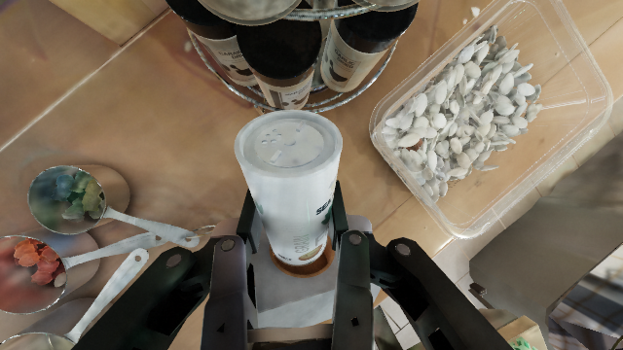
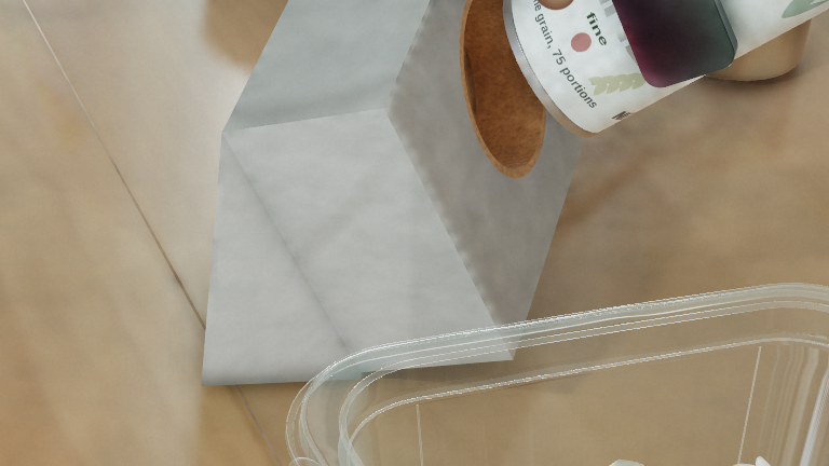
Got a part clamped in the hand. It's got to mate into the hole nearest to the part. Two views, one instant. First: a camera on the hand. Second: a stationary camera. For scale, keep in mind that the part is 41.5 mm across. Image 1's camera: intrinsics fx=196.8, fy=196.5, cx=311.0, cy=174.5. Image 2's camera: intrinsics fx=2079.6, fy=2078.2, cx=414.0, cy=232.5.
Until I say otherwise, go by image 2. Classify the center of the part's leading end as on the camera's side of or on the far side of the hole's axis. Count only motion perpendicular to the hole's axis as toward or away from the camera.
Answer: Far side
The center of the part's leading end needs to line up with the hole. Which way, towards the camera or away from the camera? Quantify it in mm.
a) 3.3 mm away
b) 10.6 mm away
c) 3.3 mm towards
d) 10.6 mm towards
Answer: c
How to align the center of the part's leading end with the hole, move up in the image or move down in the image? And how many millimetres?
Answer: 1.8 mm down
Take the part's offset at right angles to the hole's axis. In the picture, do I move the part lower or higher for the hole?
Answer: Move it lower in the picture.
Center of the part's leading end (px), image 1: [298, 236]
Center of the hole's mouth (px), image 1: [302, 246]
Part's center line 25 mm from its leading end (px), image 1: [297, 220]
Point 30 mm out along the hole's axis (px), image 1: [306, 217]
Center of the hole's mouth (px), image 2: [504, 77]
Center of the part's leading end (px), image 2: [551, 62]
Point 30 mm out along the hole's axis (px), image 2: [619, 59]
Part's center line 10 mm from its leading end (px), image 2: [585, 43]
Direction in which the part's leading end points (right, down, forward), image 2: [-0.79, 0.42, 0.45]
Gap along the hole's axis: 11.5 mm
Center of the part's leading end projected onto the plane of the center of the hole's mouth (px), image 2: [509, 69]
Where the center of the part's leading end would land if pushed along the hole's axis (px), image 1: [297, 247]
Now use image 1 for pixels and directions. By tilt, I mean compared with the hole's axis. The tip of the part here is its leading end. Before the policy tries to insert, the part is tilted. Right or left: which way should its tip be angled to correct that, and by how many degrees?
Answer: Left, 4.7 degrees
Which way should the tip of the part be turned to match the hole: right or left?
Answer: Left
